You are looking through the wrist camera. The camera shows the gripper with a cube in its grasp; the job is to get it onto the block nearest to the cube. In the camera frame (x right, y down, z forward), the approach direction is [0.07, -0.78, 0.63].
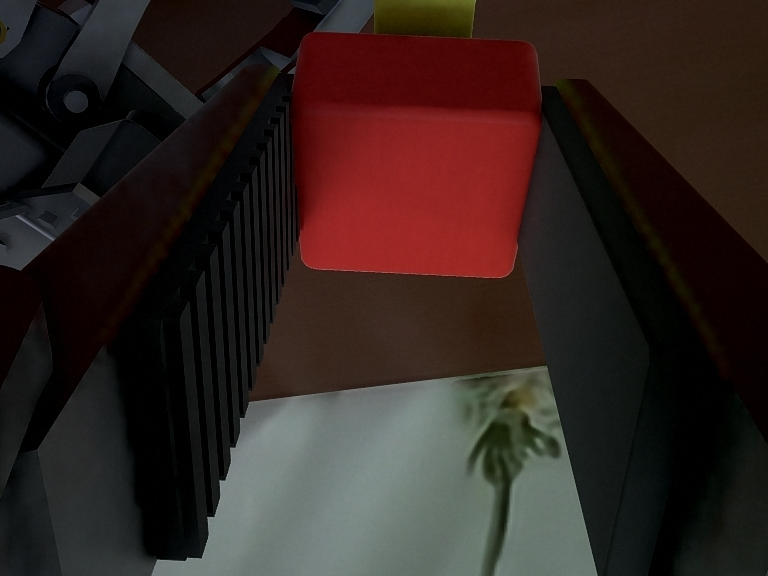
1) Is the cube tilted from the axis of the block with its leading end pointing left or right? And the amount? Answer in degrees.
1.3° left

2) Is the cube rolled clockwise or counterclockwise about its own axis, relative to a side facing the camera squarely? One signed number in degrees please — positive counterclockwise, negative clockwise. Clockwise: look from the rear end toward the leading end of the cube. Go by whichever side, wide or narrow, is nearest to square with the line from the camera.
-0.7

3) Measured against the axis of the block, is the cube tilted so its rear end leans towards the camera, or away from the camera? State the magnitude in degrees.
0.7° away

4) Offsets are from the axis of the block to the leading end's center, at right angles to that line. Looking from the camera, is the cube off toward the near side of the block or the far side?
Far side

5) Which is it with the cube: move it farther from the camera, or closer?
Move it closer to the camera, 3 mm.

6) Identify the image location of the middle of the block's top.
(420, 78)

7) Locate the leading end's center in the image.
(413, 123)

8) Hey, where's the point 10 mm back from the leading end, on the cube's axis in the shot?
(411, 175)

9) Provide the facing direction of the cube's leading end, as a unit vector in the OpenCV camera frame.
[0.05, -0.79, 0.62]

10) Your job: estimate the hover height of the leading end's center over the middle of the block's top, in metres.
0.007

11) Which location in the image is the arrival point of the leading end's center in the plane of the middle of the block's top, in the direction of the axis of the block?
(416, 93)

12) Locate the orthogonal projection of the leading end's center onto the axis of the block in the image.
(417, 109)
